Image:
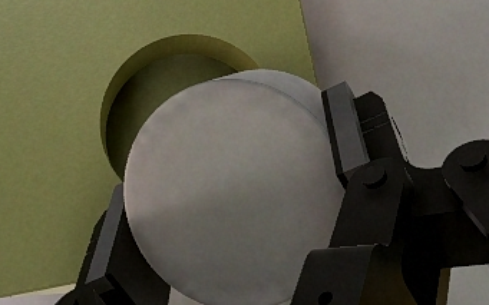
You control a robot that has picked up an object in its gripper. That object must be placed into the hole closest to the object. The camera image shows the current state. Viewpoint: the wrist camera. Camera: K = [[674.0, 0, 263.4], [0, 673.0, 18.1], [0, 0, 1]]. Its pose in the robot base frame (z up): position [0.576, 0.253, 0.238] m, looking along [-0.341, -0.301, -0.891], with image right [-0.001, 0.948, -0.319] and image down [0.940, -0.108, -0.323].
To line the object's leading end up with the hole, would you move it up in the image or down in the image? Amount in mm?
up, 15.0 mm
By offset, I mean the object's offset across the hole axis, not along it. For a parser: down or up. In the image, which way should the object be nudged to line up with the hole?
up
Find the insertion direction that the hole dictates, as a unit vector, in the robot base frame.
[0.00, -0.45, -0.89]
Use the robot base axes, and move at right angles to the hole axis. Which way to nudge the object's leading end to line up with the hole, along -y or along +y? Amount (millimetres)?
-y, 18.6 mm
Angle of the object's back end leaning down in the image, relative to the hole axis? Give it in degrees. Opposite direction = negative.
18.9
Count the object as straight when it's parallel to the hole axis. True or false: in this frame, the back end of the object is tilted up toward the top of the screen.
False
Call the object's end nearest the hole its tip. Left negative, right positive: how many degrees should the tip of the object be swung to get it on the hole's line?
-19.5°
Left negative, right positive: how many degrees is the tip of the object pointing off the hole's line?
19.5°
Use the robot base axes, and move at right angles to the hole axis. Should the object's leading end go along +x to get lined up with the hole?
no
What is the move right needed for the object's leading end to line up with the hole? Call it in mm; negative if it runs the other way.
-20.8
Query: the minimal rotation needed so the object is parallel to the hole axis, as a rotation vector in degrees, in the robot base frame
[-20, -17, 9]
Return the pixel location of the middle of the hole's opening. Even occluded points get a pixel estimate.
(190, 118)
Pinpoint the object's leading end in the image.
(264, 163)
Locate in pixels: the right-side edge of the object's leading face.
(359, 172)
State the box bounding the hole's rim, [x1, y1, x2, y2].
[99, 34, 278, 209]
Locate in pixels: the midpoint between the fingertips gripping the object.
(245, 166)
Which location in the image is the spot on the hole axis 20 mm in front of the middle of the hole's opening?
(193, 104)
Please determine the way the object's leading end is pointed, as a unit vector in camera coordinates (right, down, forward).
[0.21, 0.01, 0.98]
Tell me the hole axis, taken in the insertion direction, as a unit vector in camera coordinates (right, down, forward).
[-0.14, 0.34, 0.93]
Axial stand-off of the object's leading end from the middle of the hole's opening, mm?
Hard to tell from nearly end-on: about 0 to 19 mm. A look from the side would help.
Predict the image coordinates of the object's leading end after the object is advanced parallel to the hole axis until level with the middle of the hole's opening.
(258, 169)
